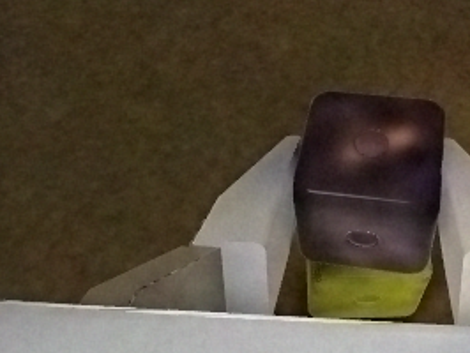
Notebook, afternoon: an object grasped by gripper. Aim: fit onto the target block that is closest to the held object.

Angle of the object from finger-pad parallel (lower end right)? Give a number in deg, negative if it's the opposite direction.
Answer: -1
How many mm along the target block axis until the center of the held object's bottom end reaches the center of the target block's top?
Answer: 2.3 mm
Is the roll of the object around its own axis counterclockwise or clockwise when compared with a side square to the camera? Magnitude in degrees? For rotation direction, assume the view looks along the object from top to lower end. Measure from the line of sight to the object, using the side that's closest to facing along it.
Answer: Clockwise, 5 deg
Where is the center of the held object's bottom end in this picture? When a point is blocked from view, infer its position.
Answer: (368, 218)
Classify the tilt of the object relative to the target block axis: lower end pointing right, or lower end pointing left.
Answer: Right
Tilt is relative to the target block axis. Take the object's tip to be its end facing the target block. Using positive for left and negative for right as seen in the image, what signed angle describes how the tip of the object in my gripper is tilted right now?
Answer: -4°
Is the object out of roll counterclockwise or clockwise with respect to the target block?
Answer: Clockwise
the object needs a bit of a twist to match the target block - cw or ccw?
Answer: ccw
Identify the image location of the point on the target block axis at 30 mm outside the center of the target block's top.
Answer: (377, 166)
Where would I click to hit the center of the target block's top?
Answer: (367, 221)
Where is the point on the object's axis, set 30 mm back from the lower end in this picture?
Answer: (371, 155)
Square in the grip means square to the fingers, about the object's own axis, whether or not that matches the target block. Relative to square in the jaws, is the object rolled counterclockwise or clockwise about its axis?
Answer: Clockwise
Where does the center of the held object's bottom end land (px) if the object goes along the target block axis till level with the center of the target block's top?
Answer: (368, 221)
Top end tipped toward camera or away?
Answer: away
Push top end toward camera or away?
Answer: toward
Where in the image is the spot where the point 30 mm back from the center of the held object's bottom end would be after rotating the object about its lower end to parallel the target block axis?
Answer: (379, 160)
